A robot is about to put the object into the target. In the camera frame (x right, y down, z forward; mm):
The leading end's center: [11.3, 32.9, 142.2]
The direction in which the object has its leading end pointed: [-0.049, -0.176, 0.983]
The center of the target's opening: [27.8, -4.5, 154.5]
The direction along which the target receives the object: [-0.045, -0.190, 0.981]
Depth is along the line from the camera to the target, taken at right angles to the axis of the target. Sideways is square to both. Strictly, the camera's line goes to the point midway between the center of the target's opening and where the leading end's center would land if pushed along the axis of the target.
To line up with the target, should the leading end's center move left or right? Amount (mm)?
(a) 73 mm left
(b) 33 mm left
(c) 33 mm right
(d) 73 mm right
c
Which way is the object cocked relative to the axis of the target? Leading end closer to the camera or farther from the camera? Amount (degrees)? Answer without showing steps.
1° farther
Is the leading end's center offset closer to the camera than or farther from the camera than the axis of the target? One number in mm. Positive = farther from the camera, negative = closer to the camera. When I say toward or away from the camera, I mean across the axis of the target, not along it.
20
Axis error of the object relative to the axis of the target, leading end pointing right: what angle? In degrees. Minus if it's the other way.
-1
